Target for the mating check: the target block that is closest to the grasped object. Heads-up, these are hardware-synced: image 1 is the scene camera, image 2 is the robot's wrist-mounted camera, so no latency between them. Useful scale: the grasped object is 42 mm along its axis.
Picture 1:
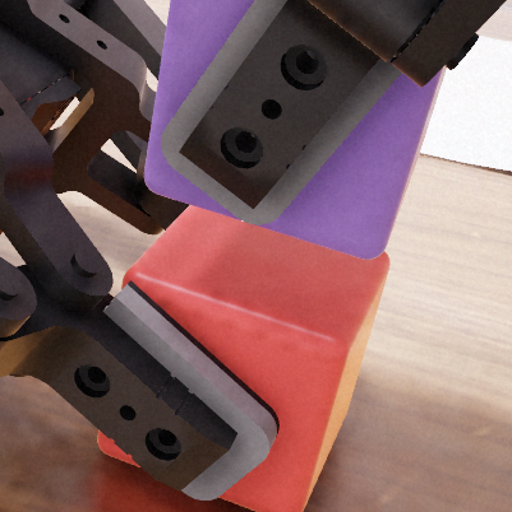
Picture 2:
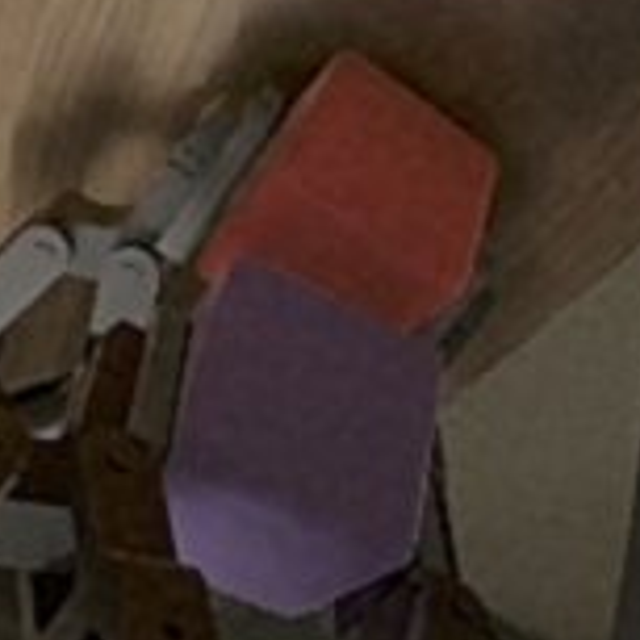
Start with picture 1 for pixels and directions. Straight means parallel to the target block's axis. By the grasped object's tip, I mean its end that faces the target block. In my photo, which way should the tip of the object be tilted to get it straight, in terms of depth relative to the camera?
Toward the camera
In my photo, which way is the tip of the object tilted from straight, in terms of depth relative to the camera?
Away from the camera
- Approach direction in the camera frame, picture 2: [0.34, -0.78, 0.52]
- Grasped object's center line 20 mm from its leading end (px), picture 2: [271, 443]
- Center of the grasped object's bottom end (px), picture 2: [294, 351]
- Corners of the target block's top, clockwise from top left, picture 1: [202, 187], [393, 247], [345, 344], [124, 269]
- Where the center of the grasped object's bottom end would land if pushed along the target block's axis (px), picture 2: [321, 284]
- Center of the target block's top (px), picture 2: [321, 284]
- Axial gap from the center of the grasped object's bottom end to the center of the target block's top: 17 mm
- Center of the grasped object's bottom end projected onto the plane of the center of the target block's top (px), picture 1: [267, 258]
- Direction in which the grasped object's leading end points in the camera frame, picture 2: [0.24, -0.82, 0.51]
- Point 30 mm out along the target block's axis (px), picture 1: [301, 108]
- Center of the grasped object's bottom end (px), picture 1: [286, 174]
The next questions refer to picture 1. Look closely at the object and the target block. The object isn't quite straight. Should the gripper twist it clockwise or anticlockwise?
clockwise
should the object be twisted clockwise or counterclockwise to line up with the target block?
clockwise
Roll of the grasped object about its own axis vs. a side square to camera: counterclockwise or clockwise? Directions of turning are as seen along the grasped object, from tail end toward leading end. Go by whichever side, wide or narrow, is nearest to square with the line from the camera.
Clockwise
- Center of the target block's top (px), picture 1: [266, 257]
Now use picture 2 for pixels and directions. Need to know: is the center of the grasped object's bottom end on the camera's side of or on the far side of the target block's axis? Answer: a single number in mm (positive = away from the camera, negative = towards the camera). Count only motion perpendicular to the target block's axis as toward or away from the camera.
0
